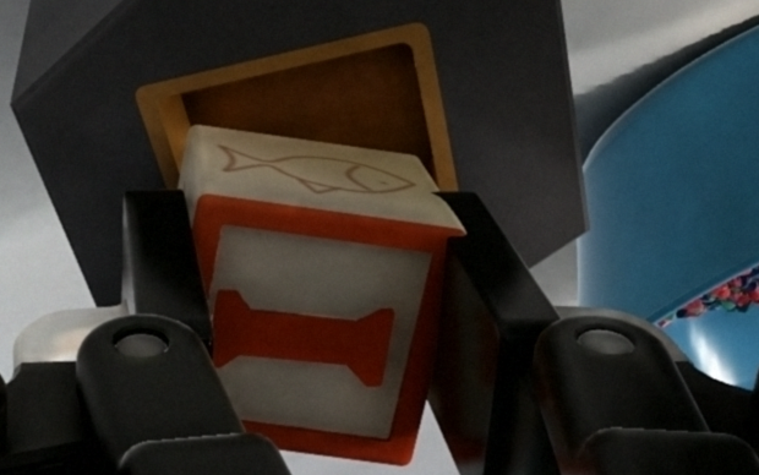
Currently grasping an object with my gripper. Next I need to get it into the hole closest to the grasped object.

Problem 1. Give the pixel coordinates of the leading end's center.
[283, 246]
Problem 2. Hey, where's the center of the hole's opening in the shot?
[306, 171]
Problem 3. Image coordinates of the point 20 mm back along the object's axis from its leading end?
[298, 300]
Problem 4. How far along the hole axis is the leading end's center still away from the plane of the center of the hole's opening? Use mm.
10 mm
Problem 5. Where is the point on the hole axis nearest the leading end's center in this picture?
[310, 215]
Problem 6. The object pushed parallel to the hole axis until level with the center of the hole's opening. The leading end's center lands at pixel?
[280, 201]
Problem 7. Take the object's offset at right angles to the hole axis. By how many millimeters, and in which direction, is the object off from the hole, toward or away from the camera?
5 mm away from the camera
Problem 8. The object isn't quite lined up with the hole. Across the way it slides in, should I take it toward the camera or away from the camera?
toward
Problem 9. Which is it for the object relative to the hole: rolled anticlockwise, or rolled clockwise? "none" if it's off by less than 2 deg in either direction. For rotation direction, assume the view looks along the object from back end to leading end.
clockwise
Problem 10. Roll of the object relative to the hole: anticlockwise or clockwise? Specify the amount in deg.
24.6 deg clockwise
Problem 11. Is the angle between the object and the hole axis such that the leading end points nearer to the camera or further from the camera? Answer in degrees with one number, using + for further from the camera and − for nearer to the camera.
20.5
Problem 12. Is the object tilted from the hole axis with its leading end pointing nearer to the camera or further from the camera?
further
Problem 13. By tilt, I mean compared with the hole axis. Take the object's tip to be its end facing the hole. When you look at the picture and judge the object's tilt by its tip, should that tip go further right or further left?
The tip should go further right.
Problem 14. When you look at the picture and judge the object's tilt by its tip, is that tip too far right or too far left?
The tip is too far left.
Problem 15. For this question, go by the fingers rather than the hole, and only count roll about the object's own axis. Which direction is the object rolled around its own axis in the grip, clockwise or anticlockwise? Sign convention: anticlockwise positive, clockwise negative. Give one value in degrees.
-7.4
